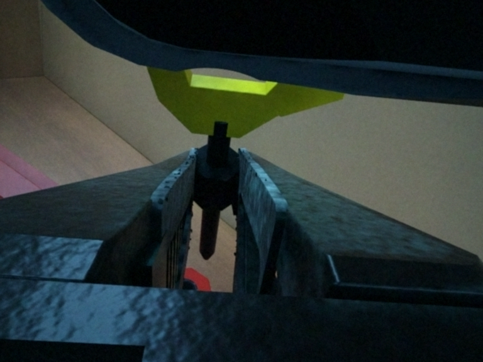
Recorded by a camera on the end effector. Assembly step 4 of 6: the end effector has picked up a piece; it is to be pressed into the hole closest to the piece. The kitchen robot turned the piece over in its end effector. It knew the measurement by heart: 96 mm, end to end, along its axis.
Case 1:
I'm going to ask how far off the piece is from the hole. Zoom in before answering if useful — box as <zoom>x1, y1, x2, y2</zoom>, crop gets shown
<zoom>100, 180, 270, 350</zoom>
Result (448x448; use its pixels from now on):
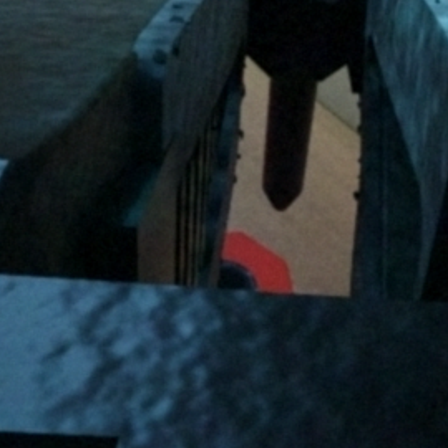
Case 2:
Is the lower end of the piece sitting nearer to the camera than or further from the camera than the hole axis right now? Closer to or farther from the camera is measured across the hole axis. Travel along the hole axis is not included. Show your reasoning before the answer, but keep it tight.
Lower end at (280, 204), hole at (223, 288)
Gap along the axis ≈ 16.7 mm
Pushed straight in, it lands at (259, 273)
Its miss has a component of 23.8 px further from the camera
Scale that way ≈ 5.37 px/mm
Offset = 23.8 / 5.37 = 4.4 mm
Final answer: Further
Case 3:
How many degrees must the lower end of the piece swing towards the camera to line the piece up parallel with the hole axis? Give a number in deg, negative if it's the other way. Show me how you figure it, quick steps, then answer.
If it were straight, the piece would be seen about 42° from end-on
It's seen about 29° from end-on
Its upper end leans 42 - 29 = 13° nearer to the camera, so its lower end points further from the camera
Final answer: 13
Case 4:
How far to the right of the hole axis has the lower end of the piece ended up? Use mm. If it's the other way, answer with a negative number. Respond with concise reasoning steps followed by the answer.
Lower end at (280, 204), hole at (223, 288)
Gap along the axis ≈ 16.7 mm
Pushed straight in, it lands at (259, 273)
Its miss has a component of 30.5 px to the right
Scale that way ≈ 6.43 px/mm
Offset = 30.5 / 6.43 = 4.7 mm
Final answer: 4.7
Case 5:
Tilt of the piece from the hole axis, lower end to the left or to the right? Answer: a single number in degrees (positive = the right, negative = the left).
6
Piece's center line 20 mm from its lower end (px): (288, 129)
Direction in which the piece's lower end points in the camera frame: [-0.13, 0.66, 0.74]
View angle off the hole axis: 36°
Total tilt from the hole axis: 14°
